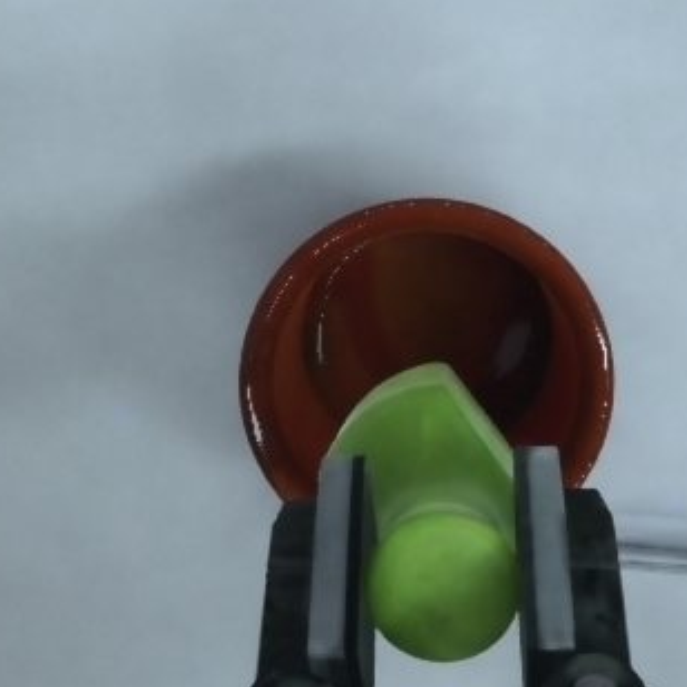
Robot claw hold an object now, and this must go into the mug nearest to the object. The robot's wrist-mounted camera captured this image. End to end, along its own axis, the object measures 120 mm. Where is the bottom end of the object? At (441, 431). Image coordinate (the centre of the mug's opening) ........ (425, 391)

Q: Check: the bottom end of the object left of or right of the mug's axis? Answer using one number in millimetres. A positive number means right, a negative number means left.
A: 3.8

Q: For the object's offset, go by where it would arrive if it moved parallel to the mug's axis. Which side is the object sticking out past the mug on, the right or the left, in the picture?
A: right

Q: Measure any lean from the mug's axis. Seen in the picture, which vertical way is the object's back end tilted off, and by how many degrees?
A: Up, 4°

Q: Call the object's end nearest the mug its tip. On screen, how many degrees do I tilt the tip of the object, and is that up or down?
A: 4°, up

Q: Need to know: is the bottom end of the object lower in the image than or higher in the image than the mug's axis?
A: Lower

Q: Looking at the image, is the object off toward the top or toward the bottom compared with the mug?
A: It's off toward the bottom of the image.

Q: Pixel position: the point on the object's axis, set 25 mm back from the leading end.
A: (440, 451)

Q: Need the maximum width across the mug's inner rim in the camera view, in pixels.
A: 343

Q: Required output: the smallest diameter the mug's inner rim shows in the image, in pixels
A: 334

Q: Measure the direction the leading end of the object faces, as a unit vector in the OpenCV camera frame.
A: [0.04, -0.18, 0.98]

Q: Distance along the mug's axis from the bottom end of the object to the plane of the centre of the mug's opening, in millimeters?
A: Unclear from nearly end-on: about 0 to 26 mm. A look from the side would settle it.

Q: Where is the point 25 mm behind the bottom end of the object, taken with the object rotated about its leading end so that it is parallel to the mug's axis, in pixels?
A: (442, 460)

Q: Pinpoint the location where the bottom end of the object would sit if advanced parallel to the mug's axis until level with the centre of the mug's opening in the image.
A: (440, 426)
